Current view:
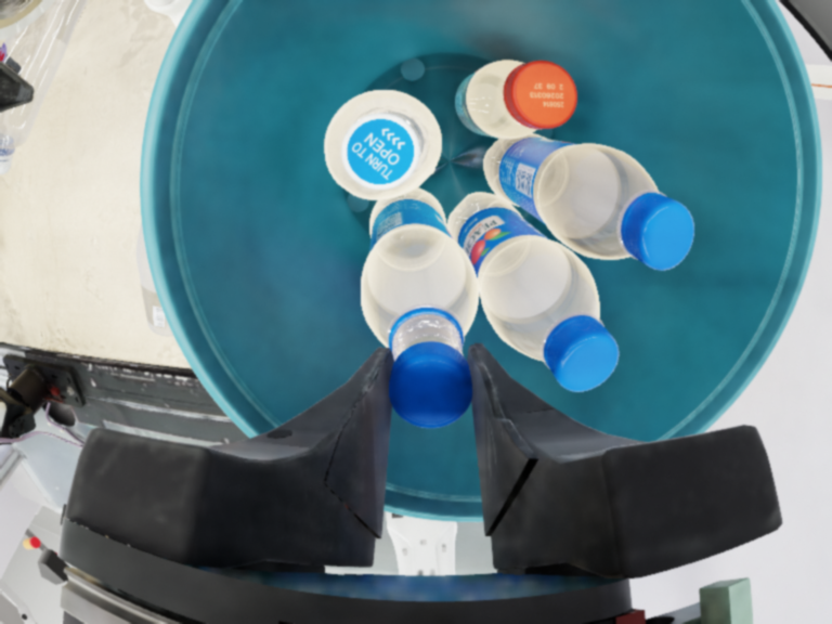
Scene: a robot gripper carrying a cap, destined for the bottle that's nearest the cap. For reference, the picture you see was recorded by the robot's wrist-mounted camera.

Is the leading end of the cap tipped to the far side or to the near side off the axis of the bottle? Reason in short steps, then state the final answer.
If it were straight, the cap would be seen about 38° from end-on
It's seen about 27° from end-on
Its back end leans 38 - 27 = 11° to the near side, so its leading end points to the far side
So: far side
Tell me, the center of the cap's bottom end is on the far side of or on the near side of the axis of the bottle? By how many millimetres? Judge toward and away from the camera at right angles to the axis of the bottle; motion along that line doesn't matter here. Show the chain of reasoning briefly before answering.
Leading end at (430, 378), bottle at (429, 361)
Gap along the axis ≈ 4.1 mm
Pushed straight on, it lands at (429, 372)
Its miss has a component of 11.2 px to the far side
Scale that way ≈ 2.12 px/mm
Offset = 11.2 / 2.12 = 5.3 mm
So: far side, 5.3 mm
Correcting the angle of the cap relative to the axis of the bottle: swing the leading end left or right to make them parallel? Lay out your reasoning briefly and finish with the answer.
Leading end at (430, 378)
10 mm back along its center line: (430, 391)
If it were straight, that would be at (433, 395)
The difference has a component of 1.9 px left
At about 2.82 px/mm, that's 1.9 / 2.82 = 0.7 mm
Its back end leans asin(0.7 / 10) = 4° that way, so its leading end points right
So: left
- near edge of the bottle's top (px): (424, 333)
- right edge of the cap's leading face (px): (470, 373)
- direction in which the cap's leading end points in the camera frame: [0.03, -0.29, 0.96]
